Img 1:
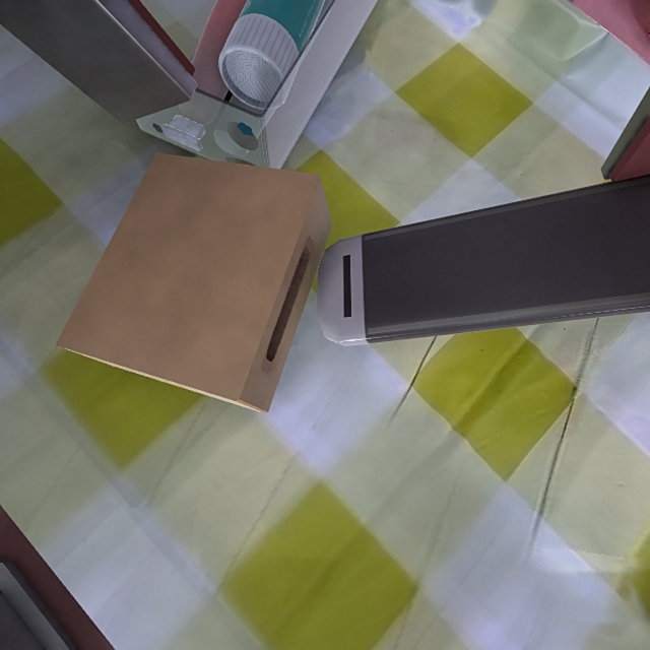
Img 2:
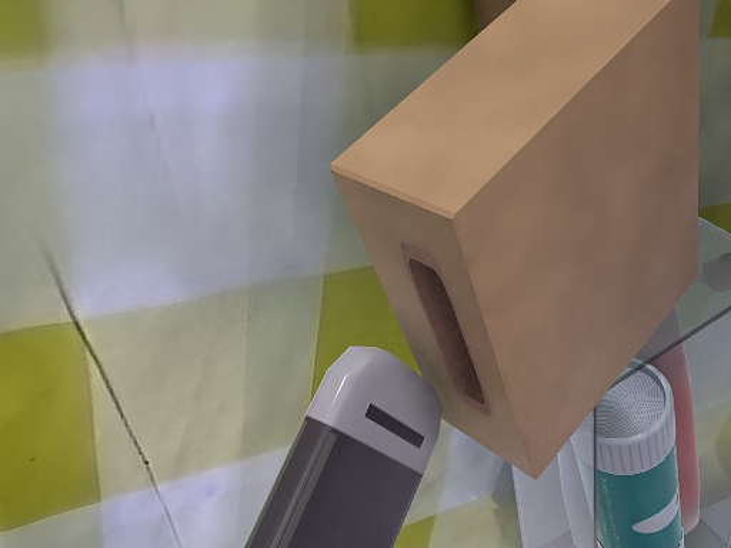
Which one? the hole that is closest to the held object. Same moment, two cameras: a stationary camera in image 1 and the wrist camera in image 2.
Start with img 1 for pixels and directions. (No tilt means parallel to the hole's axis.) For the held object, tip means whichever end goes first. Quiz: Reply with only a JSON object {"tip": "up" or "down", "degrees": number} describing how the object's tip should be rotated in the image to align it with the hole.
{"tip": "up", "degrees": 20}
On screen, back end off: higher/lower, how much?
Higher, 20°
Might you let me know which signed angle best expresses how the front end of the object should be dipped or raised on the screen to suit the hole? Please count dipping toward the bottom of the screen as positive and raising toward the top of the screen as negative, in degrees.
-20°
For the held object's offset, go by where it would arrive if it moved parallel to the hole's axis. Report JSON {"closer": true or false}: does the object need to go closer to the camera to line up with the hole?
{"closer": true}
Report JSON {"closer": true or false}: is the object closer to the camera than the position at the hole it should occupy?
{"closer": false}
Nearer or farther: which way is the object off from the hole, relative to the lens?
Farther
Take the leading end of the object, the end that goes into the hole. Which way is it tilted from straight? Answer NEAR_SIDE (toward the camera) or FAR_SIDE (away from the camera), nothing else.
FAR_SIDE
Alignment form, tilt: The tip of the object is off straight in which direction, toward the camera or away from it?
The tip is off straight by 5° away from the camera.
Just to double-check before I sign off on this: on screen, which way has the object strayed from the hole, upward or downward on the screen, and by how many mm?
Upward, 4.2 mm
